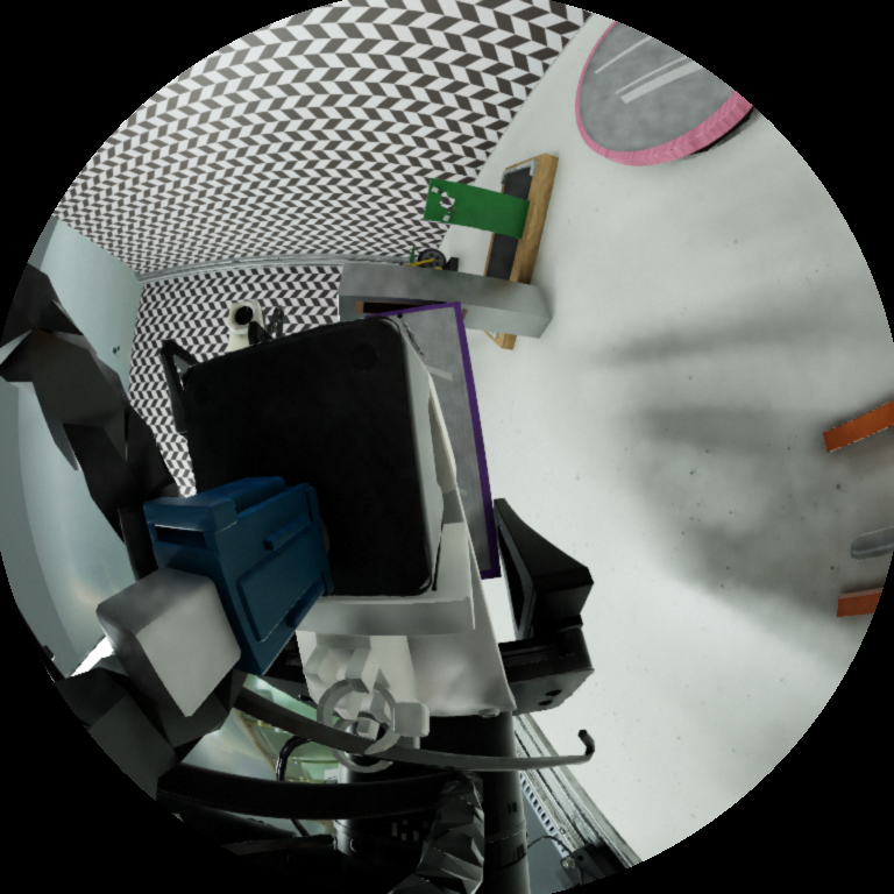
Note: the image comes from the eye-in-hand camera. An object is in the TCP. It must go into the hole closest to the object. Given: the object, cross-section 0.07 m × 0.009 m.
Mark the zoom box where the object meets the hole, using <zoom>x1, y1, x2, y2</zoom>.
<zoom>330, 220, 500, 390</zoom>
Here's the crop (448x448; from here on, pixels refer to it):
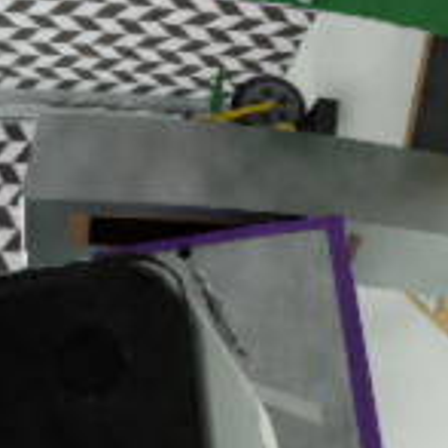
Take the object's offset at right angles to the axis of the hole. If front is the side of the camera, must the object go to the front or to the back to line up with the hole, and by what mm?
To the back, 2.2 mm.
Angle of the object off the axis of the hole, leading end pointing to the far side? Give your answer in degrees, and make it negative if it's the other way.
-4.9
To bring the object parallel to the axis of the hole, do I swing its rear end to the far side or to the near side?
Near side
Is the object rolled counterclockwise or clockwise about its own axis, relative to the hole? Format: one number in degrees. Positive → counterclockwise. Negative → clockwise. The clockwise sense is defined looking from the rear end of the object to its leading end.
17.7
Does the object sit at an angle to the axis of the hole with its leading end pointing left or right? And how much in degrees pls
0.9 degrees left
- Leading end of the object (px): x=216, y=241
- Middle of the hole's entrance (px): x=216, y=237
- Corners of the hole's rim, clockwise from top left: x=88, y=215, x=344, y=235, x=334, y=262, x=87, y=244
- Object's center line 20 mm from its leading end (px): x=220, y=296
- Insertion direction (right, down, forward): [-0.10, -0.92, 0.39]
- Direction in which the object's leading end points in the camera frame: [-0.11, -0.95, 0.30]
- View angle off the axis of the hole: 42.1 degrees
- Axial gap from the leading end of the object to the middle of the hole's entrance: 4.2 mm
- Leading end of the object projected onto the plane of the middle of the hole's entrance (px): x=216, y=231
